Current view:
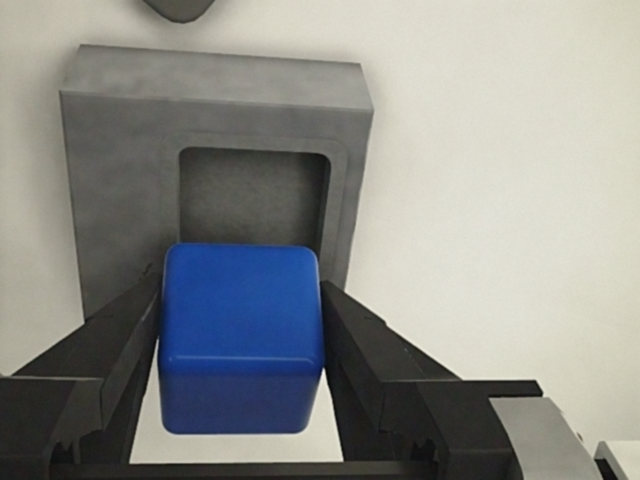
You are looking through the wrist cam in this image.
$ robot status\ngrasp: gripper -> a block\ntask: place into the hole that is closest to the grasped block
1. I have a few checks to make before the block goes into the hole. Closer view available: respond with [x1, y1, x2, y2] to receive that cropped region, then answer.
[50, 80, 430, 460]
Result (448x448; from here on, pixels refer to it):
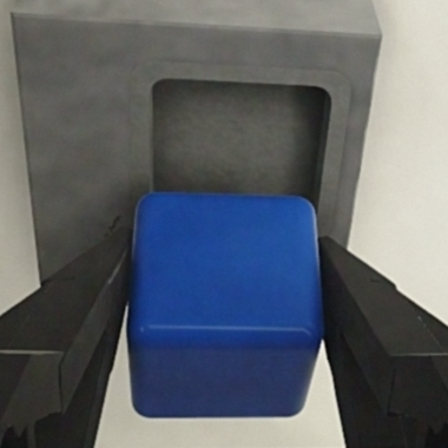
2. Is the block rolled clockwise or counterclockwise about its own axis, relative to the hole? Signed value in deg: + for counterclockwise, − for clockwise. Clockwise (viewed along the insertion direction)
-0.3
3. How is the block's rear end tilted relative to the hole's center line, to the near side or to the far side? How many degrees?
14.5 degrees to the far side
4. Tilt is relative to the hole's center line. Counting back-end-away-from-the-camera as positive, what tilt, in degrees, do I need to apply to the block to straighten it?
-14.5 degrees
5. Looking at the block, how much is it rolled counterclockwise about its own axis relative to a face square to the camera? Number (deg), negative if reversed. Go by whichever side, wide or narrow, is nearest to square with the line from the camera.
-2.5
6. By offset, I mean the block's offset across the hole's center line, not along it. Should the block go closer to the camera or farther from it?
Closer
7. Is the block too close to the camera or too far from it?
Too far
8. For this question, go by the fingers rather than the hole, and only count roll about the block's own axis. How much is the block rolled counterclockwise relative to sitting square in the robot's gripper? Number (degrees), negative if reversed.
-0.7
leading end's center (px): (223, 238)
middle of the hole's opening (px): (237, 158)
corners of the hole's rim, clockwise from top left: (148, 77), (334, 86), (315, 228), (149, 223)
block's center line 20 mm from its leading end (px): (223, 308)
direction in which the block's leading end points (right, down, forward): [-0.07, -0.78, 0.63]
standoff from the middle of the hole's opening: 6 mm
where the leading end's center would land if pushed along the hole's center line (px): (223, 223)
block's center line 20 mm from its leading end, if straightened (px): (222, 294)
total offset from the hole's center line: 20 mm
